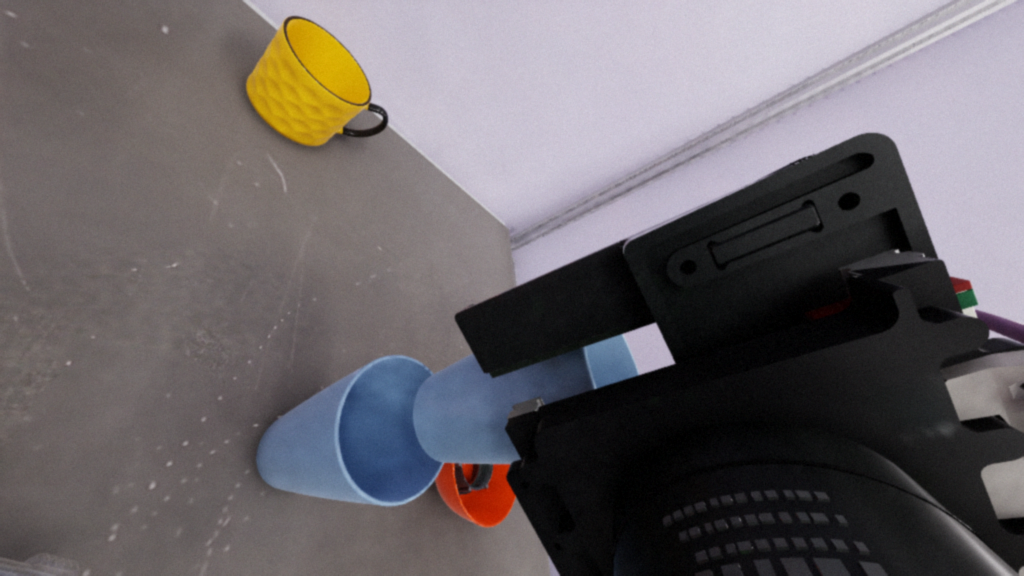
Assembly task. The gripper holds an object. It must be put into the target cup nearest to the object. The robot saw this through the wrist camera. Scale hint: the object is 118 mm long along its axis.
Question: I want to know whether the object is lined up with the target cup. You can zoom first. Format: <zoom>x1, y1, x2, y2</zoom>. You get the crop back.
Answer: <zoom>290, 46, 820, 576</zoom>
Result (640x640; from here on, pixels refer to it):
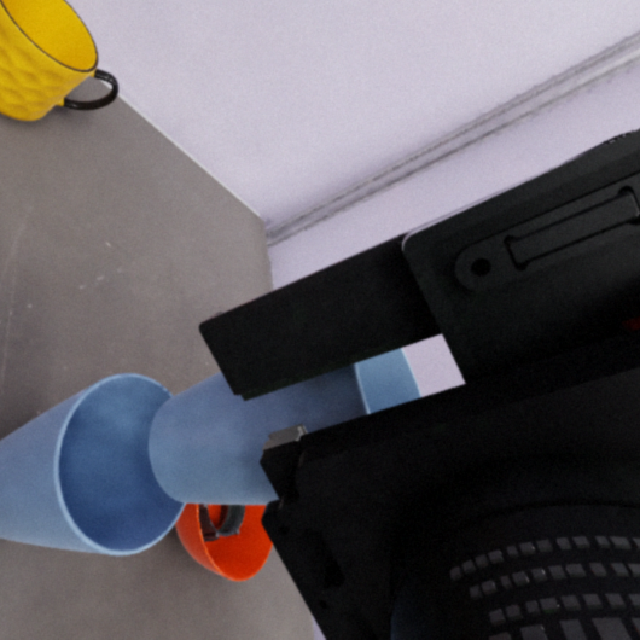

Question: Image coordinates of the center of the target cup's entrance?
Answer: (136, 455)

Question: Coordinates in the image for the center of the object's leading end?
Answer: (188, 445)

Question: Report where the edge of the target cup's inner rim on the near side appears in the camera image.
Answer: (59, 473)

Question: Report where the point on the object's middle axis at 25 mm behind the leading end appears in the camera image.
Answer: (223, 437)

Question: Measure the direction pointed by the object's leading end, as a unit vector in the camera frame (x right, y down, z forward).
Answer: [-0.81, 0.36, 0.47]

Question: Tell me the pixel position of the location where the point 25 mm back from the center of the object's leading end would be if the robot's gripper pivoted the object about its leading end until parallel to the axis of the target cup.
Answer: (224, 437)

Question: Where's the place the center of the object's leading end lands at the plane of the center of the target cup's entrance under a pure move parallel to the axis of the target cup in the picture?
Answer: (168, 450)

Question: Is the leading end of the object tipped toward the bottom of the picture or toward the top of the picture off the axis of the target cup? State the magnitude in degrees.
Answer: Down, 0.8°

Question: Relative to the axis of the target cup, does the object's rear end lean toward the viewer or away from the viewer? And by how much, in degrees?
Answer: Toward, 1.1°

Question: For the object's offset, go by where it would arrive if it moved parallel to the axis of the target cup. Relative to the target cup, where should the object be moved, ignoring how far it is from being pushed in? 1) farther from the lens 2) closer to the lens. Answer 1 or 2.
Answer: 2

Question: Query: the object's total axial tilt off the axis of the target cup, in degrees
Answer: 1.3°
